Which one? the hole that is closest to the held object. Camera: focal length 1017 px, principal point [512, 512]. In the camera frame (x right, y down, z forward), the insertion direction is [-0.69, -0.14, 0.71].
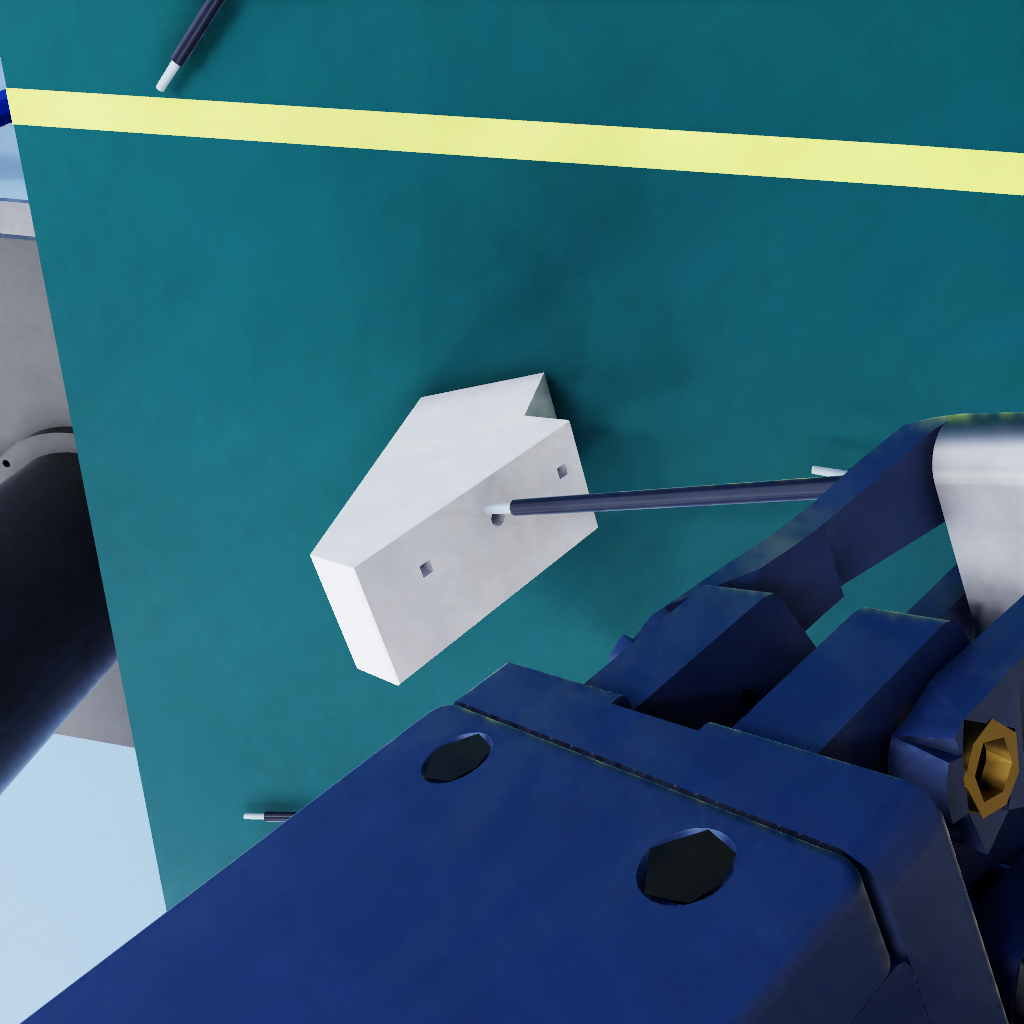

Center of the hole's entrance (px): [498, 517]
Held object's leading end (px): [487, 509]
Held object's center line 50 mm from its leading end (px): [645, 499]
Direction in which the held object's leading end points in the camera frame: [-0.70, 0.04, 0.72]
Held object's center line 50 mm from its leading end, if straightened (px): [644, 541]
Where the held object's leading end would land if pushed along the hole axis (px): [480, 508]
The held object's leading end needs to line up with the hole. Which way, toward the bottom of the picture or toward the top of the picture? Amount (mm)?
Down, 1.4 mm
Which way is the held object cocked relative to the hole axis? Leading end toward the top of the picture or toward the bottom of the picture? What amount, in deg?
Down, 10 deg
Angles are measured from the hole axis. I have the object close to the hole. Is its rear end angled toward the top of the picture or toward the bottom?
Top
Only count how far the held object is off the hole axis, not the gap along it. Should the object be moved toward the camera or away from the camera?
away from the camera
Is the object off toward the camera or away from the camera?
toward the camera
